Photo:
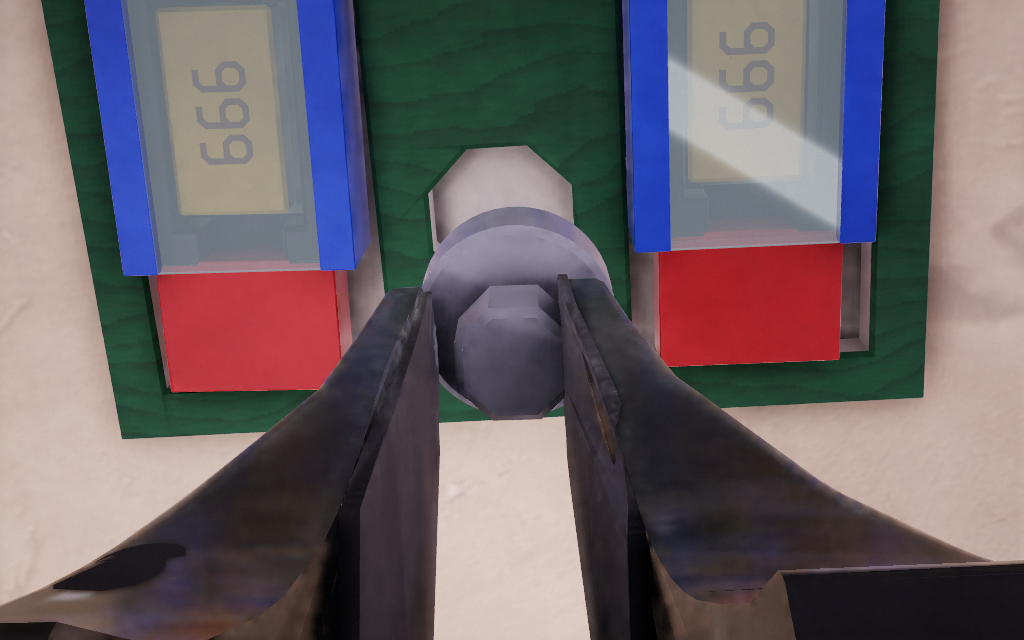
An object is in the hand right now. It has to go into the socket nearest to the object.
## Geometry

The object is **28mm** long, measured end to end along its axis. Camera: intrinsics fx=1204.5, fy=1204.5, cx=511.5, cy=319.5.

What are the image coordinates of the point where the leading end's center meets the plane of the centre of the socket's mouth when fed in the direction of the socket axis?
(526, 180)
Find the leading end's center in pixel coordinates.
(517, 297)
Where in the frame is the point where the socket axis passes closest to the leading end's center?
(480, 351)
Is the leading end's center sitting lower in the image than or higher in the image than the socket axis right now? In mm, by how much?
Higher, 8.1 mm
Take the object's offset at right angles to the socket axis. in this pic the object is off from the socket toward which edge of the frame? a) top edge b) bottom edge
a
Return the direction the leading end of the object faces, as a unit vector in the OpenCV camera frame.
[0.01, -0.31, 0.95]
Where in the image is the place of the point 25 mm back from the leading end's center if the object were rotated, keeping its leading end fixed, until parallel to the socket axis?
(512, 359)
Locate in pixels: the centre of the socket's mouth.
(501, 219)
